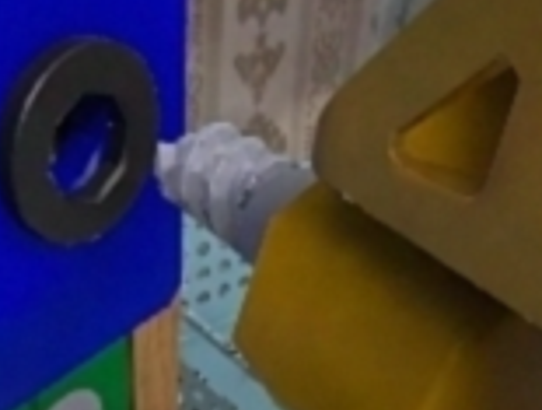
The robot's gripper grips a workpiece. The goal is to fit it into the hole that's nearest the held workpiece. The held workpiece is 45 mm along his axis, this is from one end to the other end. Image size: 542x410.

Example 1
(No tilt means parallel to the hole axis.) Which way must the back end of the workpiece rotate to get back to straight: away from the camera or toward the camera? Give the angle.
Away from the camera, 19.7°

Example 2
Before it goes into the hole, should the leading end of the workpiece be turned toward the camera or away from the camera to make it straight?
toward

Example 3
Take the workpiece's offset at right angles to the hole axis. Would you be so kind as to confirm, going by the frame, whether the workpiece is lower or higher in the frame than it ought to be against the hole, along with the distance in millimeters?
Higher, 2.3 mm

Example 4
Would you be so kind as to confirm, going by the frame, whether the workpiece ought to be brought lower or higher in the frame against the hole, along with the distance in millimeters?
Lower, 2.3 mm

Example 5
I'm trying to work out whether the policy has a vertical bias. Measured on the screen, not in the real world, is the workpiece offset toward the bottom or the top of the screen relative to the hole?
Top

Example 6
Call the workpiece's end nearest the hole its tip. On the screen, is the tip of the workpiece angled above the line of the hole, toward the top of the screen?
Yes

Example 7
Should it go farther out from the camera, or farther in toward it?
Farther in toward the camera, 5.5 mm.

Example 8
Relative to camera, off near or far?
Far
